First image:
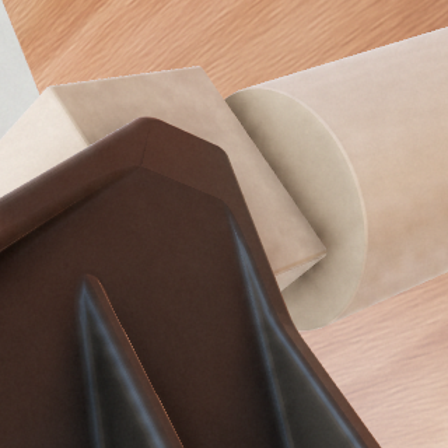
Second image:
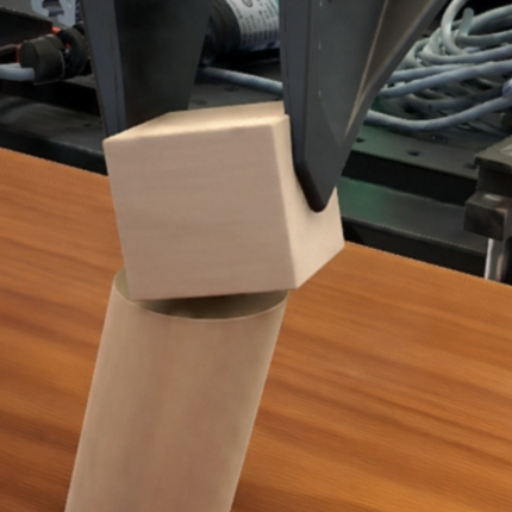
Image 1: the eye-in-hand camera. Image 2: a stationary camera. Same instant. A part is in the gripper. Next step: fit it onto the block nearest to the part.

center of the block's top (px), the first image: (272, 211)
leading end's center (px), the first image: (190, 223)
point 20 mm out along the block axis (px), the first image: (146, 252)
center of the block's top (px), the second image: (202, 281)
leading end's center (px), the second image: (241, 274)
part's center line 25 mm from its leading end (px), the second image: (219, 135)
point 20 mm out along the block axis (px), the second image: (207, 178)
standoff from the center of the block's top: 5.1 mm
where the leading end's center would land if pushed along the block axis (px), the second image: (240, 301)
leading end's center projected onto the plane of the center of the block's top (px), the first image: (220, 213)
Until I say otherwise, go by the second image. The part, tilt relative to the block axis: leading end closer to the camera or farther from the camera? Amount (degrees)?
closer, 10°
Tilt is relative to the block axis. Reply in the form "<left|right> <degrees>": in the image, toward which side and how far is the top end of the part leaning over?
left 12
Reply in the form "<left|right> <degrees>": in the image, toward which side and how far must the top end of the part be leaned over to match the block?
right 12
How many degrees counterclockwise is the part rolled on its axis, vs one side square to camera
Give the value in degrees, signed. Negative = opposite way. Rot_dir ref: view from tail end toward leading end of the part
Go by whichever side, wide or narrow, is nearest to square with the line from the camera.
-22
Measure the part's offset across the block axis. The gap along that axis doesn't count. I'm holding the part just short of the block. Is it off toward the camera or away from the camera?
It's off toward the camera.
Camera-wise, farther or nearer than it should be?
Nearer
